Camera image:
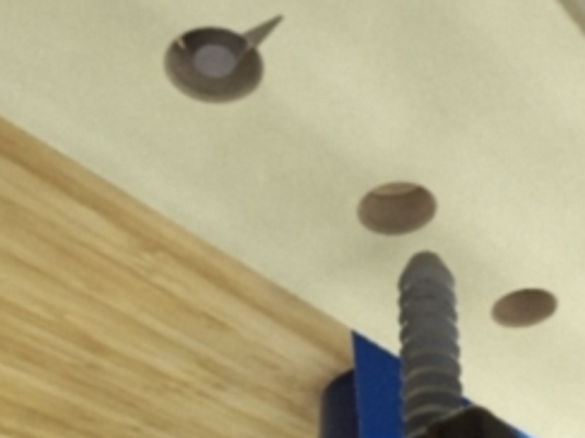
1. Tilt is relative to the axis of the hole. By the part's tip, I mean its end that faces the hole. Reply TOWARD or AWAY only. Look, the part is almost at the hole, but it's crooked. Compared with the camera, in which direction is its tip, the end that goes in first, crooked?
AWAY
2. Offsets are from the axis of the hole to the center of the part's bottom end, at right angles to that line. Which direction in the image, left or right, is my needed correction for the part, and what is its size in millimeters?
Left, 3.4 mm
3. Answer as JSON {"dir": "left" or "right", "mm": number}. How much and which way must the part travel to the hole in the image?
{"dir": "left", "mm": 3.4}
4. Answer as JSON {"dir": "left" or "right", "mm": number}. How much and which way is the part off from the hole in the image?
{"dir": "right", "mm": 3.4}
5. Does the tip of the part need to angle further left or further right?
Further left
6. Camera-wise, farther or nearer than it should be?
Farther
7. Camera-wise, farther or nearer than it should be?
Farther
